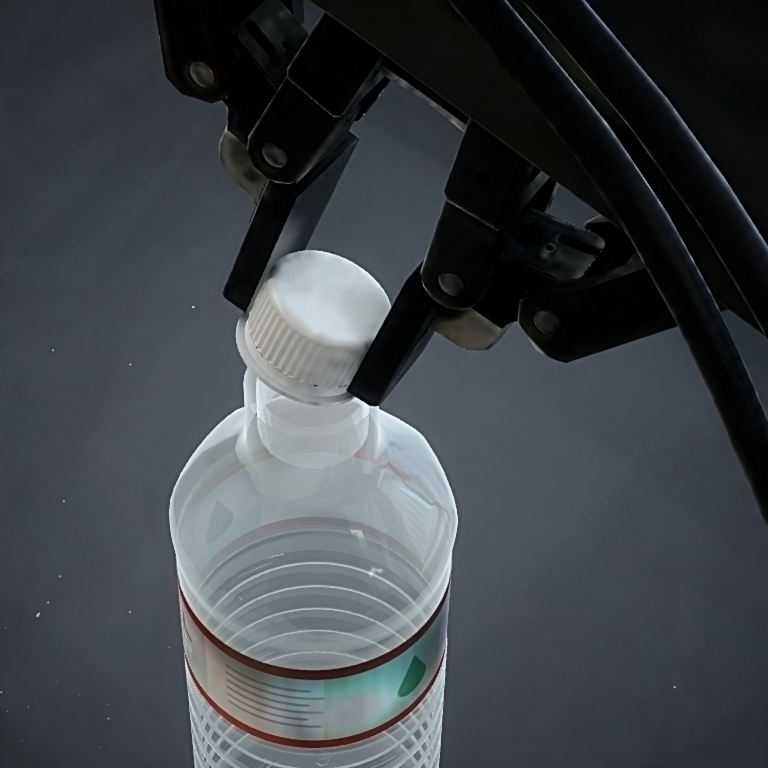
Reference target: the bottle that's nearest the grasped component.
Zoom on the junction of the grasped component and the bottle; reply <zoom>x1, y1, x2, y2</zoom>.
<zoom>120, 200, 400, 480</zoom>
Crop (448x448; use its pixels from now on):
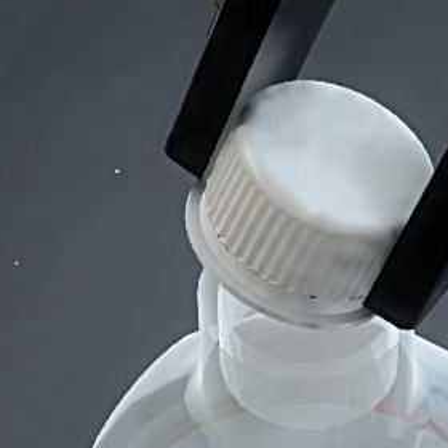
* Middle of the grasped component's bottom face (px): (290, 246)
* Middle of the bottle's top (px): (309, 290)
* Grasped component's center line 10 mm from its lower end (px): (320, 190)
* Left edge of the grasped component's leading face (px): (183, 217)
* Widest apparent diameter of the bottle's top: 181 px
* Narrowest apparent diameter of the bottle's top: 141 px
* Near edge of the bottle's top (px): (309, 363)
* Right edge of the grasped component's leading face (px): (395, 275)
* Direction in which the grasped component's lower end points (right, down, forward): [-0.38, 0.66, 0.65]
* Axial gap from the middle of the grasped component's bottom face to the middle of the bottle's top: 6 mm
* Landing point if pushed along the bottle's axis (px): (290, 280)
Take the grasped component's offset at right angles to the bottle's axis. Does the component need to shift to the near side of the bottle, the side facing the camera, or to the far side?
near
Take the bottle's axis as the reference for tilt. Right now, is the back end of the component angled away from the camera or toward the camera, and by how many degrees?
Away from the camera, 6 degrees
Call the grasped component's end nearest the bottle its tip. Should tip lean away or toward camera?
away
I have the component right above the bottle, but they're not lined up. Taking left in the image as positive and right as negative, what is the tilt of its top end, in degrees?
-21°
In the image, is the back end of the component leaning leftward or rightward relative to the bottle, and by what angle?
Rightward, 21°
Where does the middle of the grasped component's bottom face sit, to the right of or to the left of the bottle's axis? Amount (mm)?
2 mm left
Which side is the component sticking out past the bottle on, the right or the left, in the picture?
left
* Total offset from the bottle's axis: 3 mm
